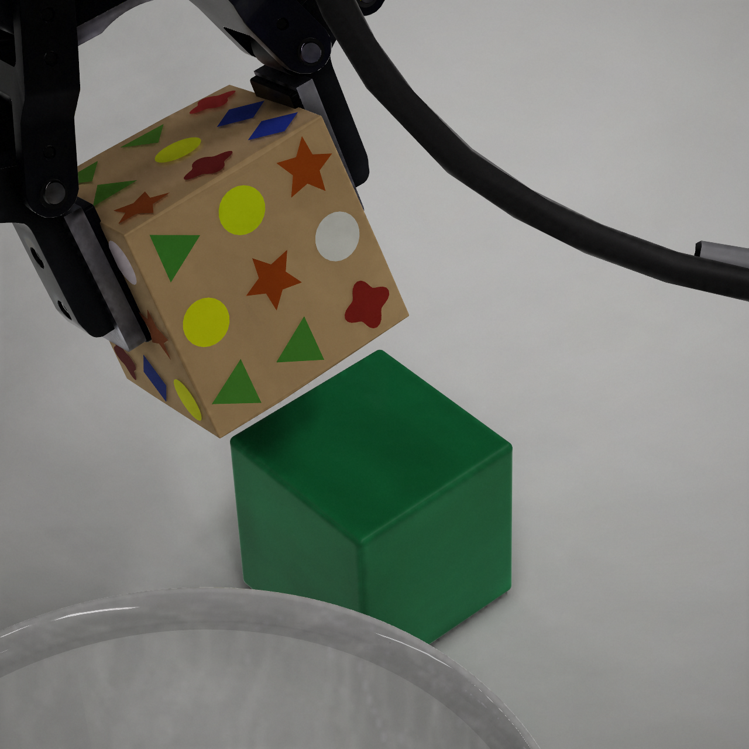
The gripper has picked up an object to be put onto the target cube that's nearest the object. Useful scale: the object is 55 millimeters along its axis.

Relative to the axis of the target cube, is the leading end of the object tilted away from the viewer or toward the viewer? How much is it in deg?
16° toward
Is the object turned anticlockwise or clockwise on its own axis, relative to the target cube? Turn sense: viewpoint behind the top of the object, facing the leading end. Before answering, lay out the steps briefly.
Across its leading end, its midline runs from x=173, y=412 to x=360, y=299
Matched to the target cube, that would run from x=181, y=416 to x=351, y=296
So it's rolled about 9° clockwise
Answer: clockwise
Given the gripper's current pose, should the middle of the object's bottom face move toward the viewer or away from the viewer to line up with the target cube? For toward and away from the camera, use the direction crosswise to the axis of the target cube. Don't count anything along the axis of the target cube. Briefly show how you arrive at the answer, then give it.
Leading end at x=268, y=355, target cube at x=370, y=440
Gap along the axis ≈ 19.7 mm
Pushed straight on, it lands at x=273, y=416
Its miss has a component of 29.9 px away from the viewer
Scale that way ≈ 2.84 px/mm
Offset = 29.9 / 2.84 = 10.5 mm
Answer: toward
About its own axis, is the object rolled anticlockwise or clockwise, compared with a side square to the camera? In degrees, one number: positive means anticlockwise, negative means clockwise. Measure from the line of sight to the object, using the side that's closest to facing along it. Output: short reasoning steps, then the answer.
Across its leading end, its midline runs from x=173, y=412 to x=360, y=299
Square to the camera, that would run from x=164, y=401 to x=371, y=308
So it's rolled about 17° anticlockwise
Answer: 17
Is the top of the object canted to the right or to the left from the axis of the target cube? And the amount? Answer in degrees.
18° left
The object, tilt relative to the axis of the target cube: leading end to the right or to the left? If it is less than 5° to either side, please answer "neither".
right
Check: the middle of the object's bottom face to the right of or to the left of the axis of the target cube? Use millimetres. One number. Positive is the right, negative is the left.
-22.8
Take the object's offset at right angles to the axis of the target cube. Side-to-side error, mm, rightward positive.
-22.8 mm
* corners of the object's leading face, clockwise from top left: x=130, y=385, x=311, y=276, x=413, y=323, x=220, y=442
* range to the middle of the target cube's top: 58.7 cm
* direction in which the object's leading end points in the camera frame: [0.36, 0.83, 0.43]
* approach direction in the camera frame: [0.03, 0.75, 0.67]
